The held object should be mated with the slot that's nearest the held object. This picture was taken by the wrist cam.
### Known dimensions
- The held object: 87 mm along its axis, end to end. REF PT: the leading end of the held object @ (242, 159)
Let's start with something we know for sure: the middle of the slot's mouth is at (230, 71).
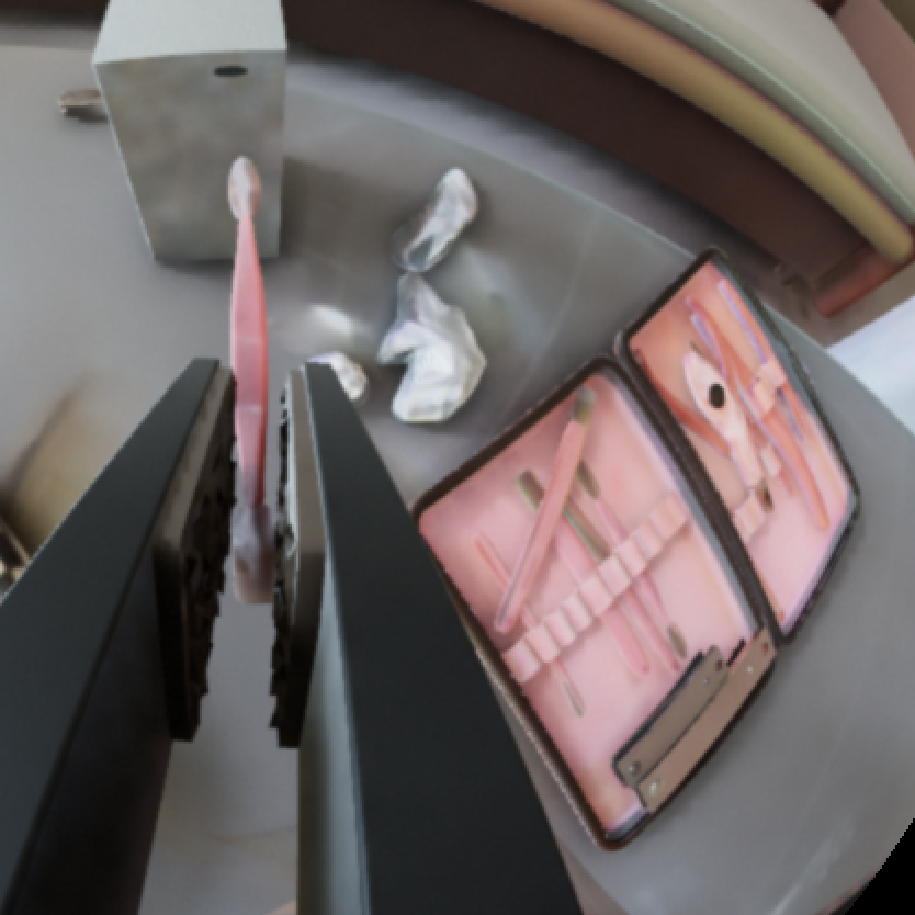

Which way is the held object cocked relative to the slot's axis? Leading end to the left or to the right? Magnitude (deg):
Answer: left, 1°

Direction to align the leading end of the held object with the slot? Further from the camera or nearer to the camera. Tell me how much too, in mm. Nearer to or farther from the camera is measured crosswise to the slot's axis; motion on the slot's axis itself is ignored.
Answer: nearer, 7 mm

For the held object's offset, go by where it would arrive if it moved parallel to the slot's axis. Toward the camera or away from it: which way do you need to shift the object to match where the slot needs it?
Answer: Toward
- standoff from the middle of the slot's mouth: 23 mm
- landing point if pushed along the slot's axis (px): (241, 92)
